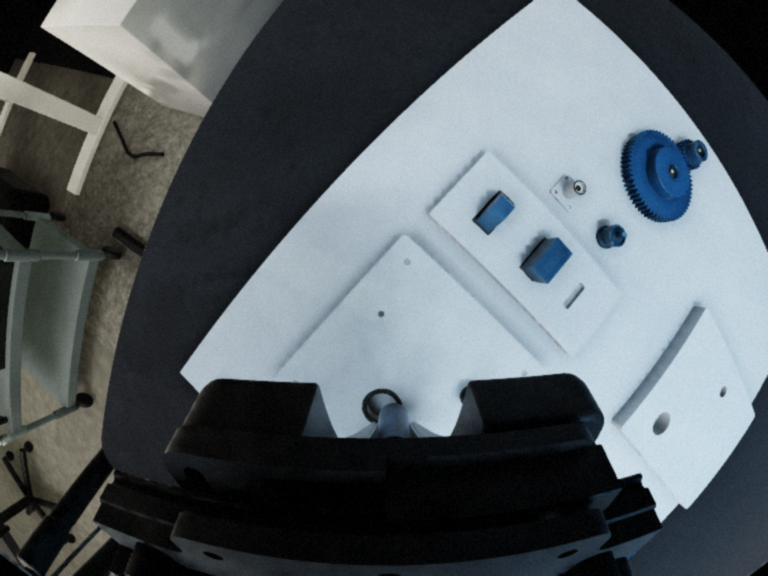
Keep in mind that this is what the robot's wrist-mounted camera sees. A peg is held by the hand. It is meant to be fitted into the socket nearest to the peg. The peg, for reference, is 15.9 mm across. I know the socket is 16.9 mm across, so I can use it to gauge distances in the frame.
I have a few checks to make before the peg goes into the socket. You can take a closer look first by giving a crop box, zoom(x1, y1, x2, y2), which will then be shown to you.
zoom(350, 360, 450, 460)
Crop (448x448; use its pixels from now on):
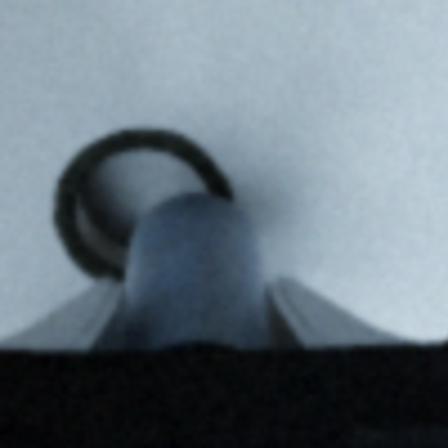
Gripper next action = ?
Tilt the peg's rear end 6 deg to the far side, pivoting on its leading end. Shift the peg 6.5 mm left and 3.4 mm to the near side. Then push it straight in.
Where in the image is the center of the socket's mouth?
(143, 213)
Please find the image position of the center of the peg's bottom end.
(195, 253)
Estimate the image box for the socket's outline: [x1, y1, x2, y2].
[74, 150, 213, 275]
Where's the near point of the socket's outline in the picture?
(146, 149)
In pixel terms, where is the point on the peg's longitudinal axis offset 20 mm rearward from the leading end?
(196, 311)
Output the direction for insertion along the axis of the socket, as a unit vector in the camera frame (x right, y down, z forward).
[0.03, -0.06, 1.00]
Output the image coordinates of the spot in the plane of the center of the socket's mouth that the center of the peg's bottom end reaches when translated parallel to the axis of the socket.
(195, 240)
